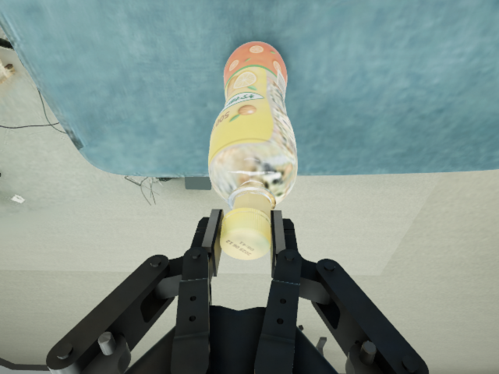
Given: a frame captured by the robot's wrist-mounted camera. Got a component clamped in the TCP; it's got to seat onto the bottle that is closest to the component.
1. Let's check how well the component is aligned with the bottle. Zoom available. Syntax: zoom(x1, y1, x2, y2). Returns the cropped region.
zoom(180, 180, 280, 280)
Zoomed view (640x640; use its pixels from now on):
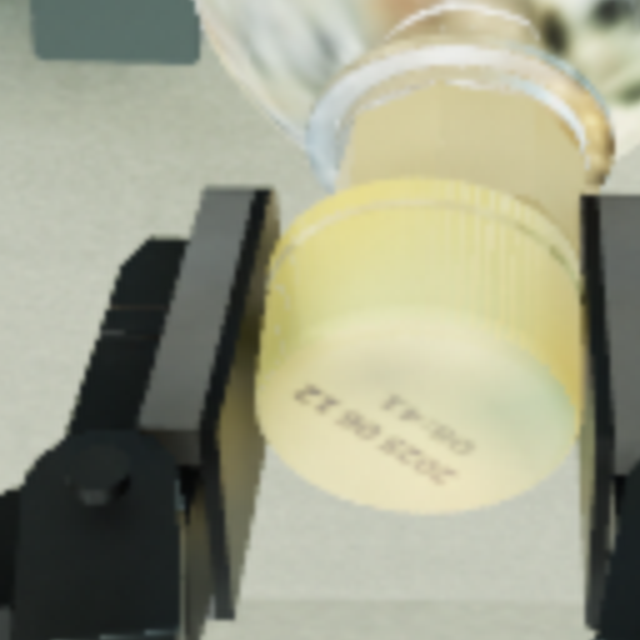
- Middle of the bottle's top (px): [456, 263]
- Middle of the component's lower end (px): [425, 285]
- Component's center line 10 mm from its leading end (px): [420, 366]
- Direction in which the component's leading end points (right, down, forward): [0.04, -0.67, 0.74]
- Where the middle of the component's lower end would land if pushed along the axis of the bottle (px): [426, 264]
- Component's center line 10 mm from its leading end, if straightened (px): [422, 371]
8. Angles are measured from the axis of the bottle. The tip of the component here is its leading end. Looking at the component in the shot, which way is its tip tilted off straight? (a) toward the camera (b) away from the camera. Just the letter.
b
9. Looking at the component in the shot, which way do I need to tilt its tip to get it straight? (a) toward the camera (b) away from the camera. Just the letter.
a
